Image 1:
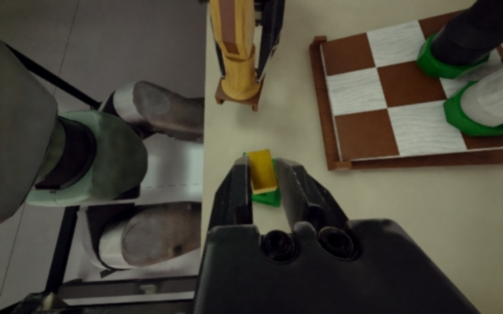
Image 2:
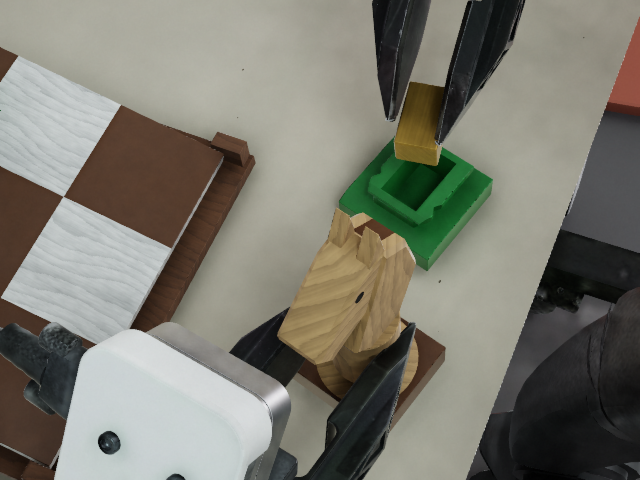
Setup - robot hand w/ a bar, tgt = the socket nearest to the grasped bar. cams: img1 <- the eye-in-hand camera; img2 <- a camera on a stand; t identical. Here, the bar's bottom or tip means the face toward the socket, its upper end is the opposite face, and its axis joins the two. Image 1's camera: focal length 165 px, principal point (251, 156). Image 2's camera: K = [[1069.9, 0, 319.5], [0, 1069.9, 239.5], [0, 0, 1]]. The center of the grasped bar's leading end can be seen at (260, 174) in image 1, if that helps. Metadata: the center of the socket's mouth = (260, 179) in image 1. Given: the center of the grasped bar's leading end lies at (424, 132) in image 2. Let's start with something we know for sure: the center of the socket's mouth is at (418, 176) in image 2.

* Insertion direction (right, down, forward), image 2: [0.07, 0.47, 0.88]
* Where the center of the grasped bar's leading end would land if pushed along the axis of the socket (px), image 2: (422, 177)
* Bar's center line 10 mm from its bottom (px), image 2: (423, 120)
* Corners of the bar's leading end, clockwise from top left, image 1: (246, 159), (267, 156), (276, 190), (253, 194)
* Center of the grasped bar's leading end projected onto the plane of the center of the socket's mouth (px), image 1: (258, 179)
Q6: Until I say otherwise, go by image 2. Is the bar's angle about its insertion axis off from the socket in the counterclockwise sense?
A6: Yes.
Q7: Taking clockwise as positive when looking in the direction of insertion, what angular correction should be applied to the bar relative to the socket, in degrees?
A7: 23°
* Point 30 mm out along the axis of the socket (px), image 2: (419, 134)
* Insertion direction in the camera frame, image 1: [0.00, 0.25, 0.97]
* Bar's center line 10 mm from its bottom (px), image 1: (261, 170)
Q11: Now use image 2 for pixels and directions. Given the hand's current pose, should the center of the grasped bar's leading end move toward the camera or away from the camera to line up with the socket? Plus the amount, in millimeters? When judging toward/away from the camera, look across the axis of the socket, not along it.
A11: 0 mm
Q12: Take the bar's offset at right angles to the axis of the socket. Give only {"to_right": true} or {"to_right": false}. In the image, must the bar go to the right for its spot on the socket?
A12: {"to_right": false}
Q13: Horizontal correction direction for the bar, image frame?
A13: left
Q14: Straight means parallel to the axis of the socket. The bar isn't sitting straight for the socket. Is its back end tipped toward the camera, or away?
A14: Toward
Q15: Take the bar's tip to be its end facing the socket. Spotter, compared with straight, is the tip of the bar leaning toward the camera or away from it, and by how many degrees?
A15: Away from the camera, 7°
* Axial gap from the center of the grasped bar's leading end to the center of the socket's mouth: 32 mm
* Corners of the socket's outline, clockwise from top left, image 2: (421, 141), (457, 163), (415, 211), (380, 188)
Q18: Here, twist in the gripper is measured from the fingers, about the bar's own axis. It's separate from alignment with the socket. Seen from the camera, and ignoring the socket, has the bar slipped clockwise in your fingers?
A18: No
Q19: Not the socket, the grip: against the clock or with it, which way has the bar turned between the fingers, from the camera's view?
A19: against
